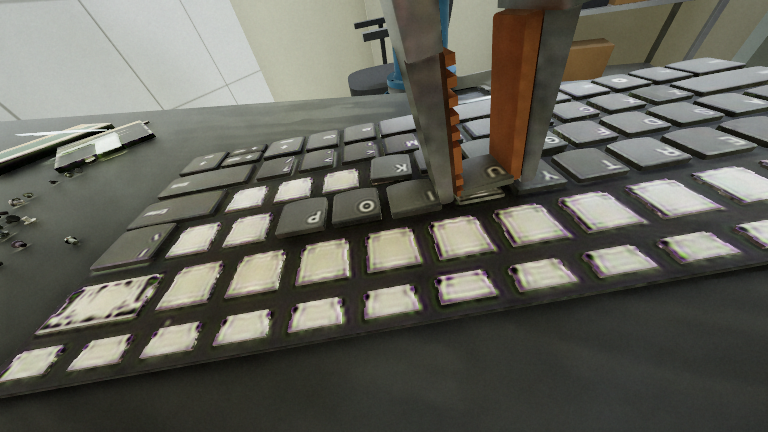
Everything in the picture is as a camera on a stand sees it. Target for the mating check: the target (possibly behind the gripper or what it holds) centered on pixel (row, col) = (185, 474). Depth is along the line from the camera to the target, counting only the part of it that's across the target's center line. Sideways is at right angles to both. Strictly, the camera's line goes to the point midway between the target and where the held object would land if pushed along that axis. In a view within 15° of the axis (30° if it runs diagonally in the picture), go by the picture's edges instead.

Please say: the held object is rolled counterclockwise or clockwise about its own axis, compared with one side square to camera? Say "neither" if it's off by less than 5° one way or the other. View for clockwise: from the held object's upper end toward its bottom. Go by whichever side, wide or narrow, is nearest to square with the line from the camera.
counterclockwise

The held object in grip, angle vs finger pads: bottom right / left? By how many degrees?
Unclear from this view: probably between 24° left and 10° right. A closer look or another angle would help.

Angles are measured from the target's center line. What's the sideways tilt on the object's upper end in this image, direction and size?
Left, 7°

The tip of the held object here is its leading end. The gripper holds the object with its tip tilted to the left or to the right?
The tip is tilted to the right.

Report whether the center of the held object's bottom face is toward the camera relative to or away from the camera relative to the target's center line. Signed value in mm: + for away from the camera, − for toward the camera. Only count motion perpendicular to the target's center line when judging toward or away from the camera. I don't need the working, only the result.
+0.2

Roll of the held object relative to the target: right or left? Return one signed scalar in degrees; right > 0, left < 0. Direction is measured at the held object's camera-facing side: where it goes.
-2

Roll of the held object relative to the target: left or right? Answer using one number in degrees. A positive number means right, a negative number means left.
-2
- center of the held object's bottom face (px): [477, 175]
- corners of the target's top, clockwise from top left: [446, 177], [486, 170], [505, 193], [460, 202]
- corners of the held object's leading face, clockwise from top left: [446, 169], [492, 156], [514, 182], [460, 196]
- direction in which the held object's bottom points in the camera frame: [0.28, 0.70, 0.66]
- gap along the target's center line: 3.7 mm
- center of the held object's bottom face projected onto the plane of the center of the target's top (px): [476, 185]
